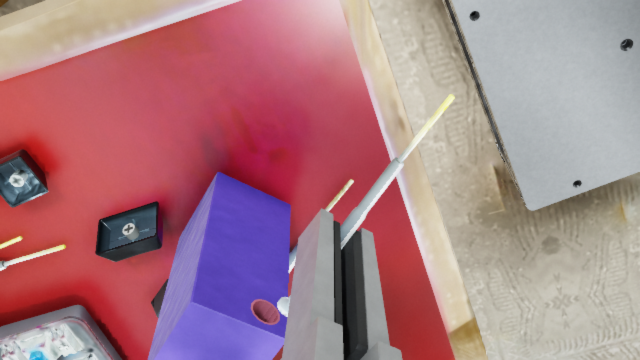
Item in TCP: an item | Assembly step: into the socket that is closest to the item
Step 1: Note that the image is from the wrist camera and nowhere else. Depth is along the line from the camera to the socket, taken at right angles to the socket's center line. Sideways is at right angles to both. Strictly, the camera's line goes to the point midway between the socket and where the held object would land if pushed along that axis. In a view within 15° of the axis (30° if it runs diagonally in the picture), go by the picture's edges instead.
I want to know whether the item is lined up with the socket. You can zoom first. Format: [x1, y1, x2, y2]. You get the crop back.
[210, 260, 310, 360]
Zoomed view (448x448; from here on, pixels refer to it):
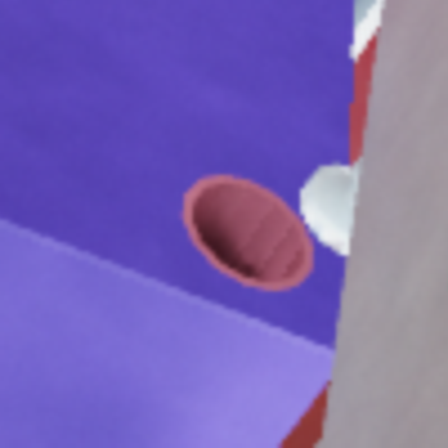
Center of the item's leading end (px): (341, 222)
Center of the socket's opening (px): (248, 232)
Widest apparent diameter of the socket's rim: 126 px
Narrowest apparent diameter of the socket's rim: 79 px
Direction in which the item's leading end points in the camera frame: [-0.52, 0.73, 0.44]
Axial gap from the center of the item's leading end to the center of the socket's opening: 8.6 mm
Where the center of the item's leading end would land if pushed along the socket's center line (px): (283, 300)
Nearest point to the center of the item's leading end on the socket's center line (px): (304, 154)

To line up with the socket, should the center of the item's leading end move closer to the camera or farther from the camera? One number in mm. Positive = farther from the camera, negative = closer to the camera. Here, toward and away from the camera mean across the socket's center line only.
3.7

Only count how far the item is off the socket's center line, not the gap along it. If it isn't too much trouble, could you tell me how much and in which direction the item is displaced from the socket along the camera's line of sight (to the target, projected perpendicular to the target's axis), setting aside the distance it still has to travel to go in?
3.7 mm toward the camera

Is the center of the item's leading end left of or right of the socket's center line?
Right

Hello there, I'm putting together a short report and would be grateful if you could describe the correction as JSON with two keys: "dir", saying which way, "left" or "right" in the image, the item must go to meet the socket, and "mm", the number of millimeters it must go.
{"dir": "left", "mm": 4.9}
